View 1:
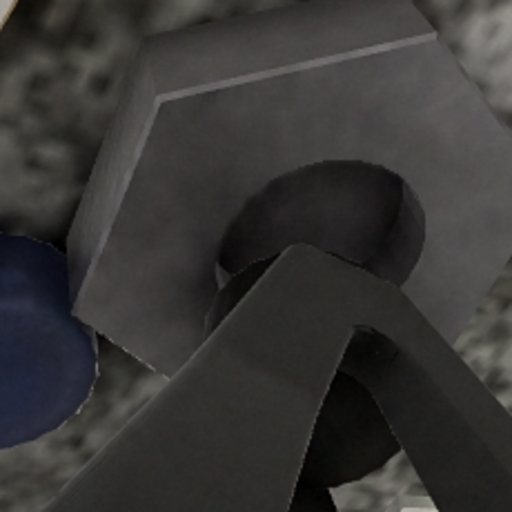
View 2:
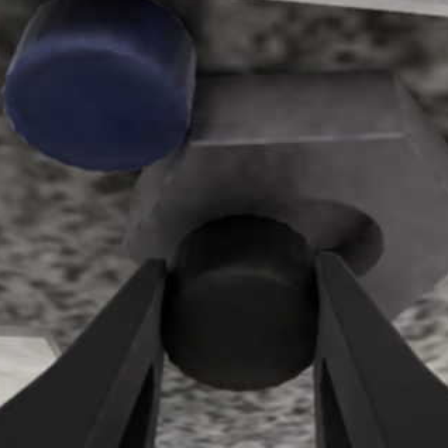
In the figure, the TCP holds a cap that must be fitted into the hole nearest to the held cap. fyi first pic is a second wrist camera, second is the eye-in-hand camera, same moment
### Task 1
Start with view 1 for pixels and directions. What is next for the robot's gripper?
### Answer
Tilt the cap's back end 11 deg right and 11 deg to the far side, pivoting on its leading end. Move the cap 6 mm right and 8 mm to the near side. Then guide it straight in.

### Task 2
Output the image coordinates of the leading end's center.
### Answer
(304, 333)

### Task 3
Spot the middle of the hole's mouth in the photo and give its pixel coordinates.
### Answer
(323, 252)

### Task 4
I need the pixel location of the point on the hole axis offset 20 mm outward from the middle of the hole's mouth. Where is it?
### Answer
(378, 380)

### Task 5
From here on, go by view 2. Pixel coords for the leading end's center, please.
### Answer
(243, 272)

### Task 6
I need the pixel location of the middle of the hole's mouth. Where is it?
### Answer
(302, 248)

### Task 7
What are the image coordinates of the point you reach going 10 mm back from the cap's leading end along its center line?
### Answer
(242, 319)

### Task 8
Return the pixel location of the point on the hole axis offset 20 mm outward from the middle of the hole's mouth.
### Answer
(307, 369)

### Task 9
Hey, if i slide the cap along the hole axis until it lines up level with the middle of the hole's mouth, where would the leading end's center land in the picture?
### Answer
(244, 252)

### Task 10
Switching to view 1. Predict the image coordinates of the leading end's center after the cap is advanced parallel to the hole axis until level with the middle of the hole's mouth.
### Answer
(297, 312)

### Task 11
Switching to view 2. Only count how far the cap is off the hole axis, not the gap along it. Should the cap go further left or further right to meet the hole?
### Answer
right

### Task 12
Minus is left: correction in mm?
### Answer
10 mm

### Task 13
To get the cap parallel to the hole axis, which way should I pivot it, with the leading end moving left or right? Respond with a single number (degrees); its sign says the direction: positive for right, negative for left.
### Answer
1
